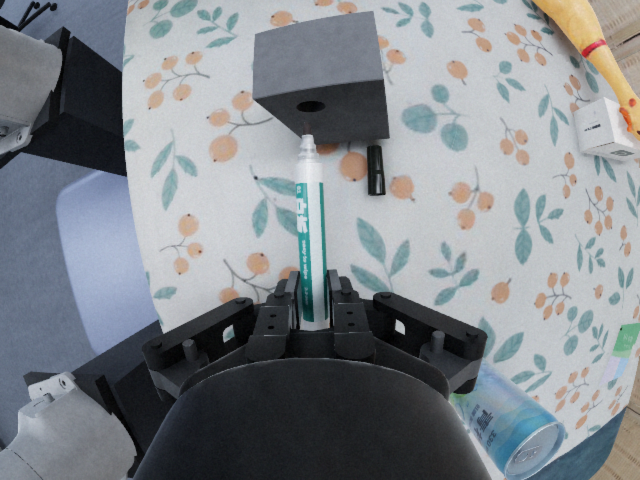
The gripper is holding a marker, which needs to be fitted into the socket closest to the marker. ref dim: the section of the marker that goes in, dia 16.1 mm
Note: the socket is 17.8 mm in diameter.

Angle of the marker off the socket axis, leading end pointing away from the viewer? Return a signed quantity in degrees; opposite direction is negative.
-5

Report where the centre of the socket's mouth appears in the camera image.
(311, 106)

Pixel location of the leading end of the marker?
(306, 122)

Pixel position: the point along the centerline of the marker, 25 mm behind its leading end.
(308, 163)

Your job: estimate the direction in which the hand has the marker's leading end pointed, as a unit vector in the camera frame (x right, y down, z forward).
[-0.04, -0.99, -0.13]

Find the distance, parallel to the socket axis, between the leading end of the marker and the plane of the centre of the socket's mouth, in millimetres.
11.2 mm

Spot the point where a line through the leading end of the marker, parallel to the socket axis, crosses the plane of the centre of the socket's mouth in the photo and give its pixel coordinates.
(306, 105)

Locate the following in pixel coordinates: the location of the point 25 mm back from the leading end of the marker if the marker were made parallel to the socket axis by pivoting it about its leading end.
(308, 162)
